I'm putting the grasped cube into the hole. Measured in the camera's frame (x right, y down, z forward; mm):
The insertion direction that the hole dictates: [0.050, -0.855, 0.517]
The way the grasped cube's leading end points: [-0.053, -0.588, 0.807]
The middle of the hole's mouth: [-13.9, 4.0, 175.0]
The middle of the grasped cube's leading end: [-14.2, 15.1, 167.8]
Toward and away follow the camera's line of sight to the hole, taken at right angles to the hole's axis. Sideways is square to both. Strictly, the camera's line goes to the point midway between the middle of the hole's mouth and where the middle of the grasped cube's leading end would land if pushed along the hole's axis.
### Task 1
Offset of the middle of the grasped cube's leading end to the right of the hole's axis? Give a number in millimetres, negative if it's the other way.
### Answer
0.4
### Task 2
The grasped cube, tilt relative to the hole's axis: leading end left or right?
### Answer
left
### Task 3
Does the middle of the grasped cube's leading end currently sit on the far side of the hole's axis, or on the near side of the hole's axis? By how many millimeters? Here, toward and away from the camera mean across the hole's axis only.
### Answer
near side, 0.5 mm
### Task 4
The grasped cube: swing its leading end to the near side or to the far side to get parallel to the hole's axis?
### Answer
near side
